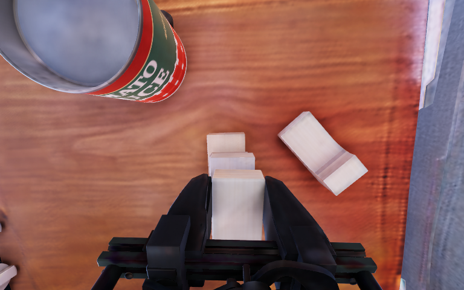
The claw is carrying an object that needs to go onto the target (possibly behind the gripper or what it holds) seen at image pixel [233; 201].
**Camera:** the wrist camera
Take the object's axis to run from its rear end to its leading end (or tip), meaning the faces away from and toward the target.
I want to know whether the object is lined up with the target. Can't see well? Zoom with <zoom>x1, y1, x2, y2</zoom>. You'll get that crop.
<zoom>160, 100, 340, 280</zoom>
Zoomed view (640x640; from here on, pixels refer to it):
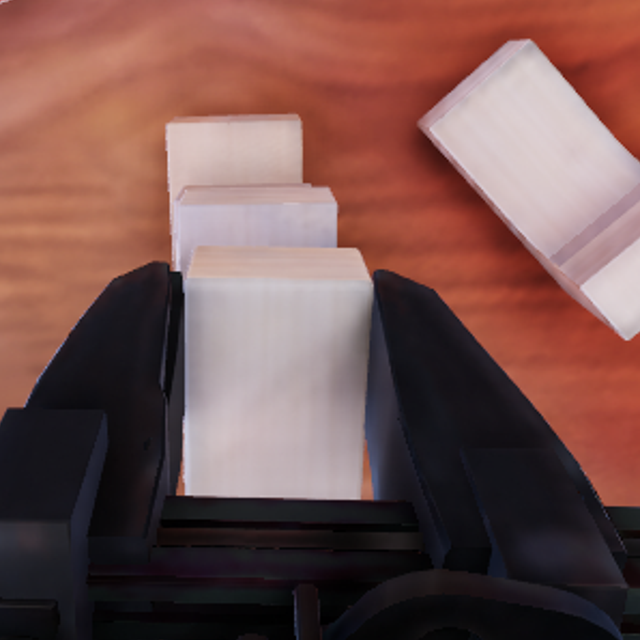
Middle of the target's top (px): (259, 361)
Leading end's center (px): (272, 399)
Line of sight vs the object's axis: 33°
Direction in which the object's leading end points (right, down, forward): [0.01, -0.23, 0.97]
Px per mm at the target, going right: 5.3
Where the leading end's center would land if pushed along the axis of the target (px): (272, 393)
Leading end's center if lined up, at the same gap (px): (259, 366)
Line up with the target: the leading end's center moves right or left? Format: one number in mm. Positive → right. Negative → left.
-2.5
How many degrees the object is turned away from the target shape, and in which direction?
2° clockwise
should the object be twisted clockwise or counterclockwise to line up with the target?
counterclockwise
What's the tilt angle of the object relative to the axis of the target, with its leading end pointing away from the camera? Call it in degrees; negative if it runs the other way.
-4
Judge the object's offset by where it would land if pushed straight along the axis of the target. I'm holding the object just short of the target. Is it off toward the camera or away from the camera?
It's off away from the camera.
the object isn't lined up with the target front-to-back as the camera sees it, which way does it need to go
forward, toward the camera
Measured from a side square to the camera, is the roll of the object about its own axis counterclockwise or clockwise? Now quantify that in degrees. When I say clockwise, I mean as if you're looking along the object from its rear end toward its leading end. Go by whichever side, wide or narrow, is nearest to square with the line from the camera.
3° clockwise
